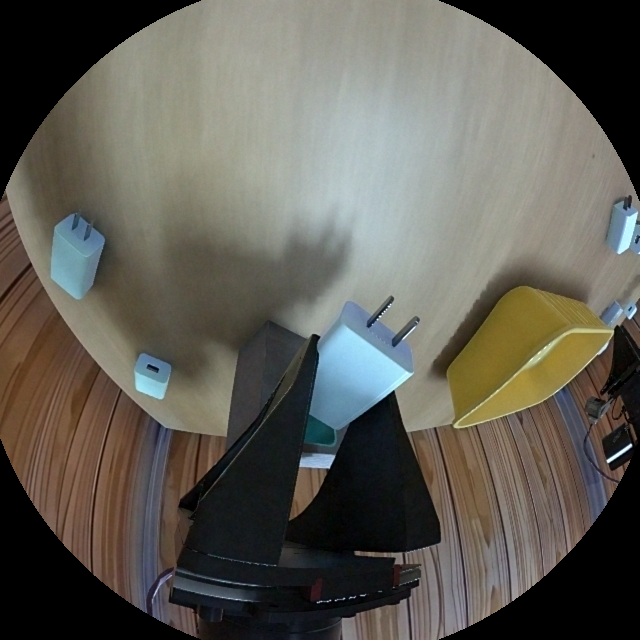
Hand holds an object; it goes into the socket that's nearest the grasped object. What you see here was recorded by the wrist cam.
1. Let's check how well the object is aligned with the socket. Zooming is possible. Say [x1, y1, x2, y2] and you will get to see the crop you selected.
[150, 170, 510, 530]
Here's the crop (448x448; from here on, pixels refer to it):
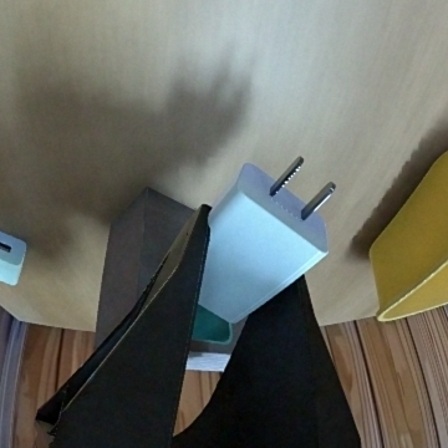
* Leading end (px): [206, 283]
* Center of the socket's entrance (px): [197, 310]
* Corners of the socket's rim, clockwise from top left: [161, 273], [226, 292], [230, 342], [160, 331]
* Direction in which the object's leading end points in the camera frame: [-0.53, 0.69, 0.50]
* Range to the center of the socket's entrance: 14.5 cm
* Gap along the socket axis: 25.4 mm
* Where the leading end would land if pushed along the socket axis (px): [170, 302]

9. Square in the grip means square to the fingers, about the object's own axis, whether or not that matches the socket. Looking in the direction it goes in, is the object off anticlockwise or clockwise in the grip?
clockwise

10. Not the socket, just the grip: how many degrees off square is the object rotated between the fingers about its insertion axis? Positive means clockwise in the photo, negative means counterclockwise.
16°

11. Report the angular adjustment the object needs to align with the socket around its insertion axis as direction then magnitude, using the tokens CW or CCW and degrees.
CCW 27

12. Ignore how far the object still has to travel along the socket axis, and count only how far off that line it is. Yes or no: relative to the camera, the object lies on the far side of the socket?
No

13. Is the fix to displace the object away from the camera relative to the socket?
Yes

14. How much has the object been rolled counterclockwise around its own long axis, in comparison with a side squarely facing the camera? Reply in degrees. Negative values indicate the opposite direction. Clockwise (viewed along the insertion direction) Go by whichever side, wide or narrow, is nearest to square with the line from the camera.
19

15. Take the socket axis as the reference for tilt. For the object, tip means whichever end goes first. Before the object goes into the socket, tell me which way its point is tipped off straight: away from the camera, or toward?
Away

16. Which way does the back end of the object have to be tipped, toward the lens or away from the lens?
Away from the lens

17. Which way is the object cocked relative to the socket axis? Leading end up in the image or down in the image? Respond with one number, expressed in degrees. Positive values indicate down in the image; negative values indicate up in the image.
10

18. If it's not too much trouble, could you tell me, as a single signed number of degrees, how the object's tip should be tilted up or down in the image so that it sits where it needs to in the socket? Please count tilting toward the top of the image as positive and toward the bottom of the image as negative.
+10°
